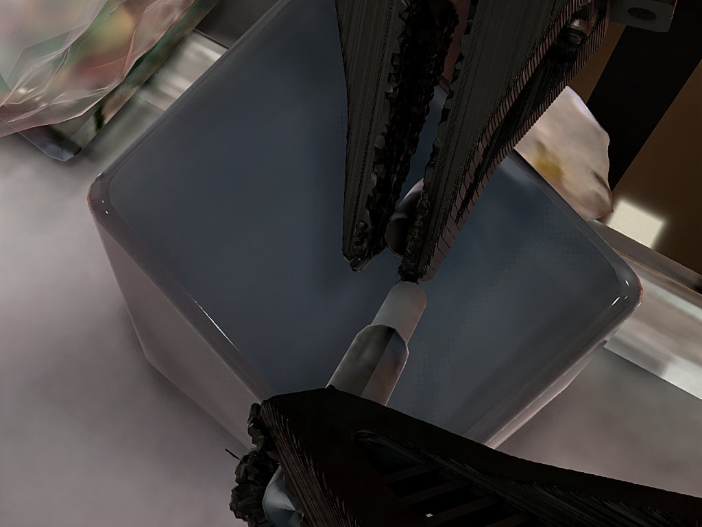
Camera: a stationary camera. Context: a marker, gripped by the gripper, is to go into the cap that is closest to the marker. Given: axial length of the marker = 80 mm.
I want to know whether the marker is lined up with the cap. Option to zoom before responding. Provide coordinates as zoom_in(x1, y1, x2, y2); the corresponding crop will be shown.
zoom_in(310, 150, 560, 400)
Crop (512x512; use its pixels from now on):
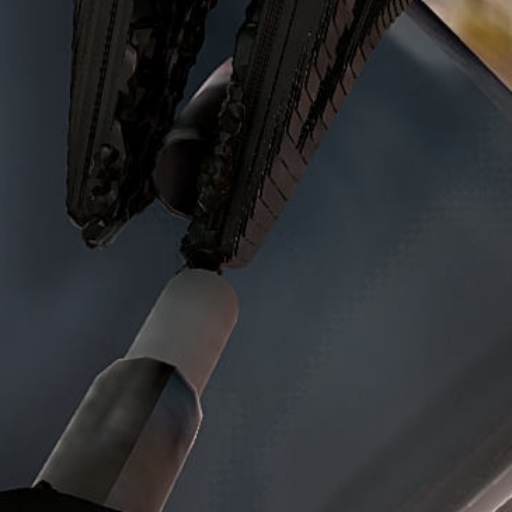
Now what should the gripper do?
Swing the marker's rear end 4° left and 2° down in the image, pivoting on its leading end. Move the marker 5 mm left and 6 mm up in the image. Then slide it straight in.
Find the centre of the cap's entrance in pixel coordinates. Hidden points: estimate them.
(195, 178)
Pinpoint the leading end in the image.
(199, 305)
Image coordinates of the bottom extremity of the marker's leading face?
(198, 342)
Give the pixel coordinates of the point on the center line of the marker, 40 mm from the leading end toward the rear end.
(106, 483)
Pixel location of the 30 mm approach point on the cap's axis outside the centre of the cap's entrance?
(112, 291)
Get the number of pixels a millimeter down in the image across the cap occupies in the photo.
8.8
